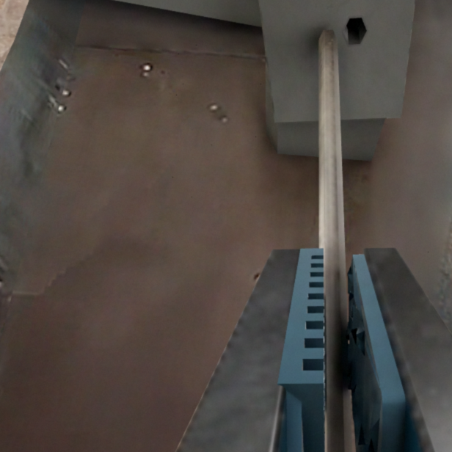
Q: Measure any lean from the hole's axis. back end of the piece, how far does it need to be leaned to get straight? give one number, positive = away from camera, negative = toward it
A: -9.5°
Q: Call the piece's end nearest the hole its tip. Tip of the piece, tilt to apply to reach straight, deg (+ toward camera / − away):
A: -9.5°
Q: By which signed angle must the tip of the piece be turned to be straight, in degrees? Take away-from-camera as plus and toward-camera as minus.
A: +9.5°
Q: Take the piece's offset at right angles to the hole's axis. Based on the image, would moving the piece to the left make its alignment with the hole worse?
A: Yes
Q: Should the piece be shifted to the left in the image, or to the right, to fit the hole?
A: It should be shifted to the right.
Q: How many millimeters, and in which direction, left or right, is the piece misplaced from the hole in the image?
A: 8 mm, left
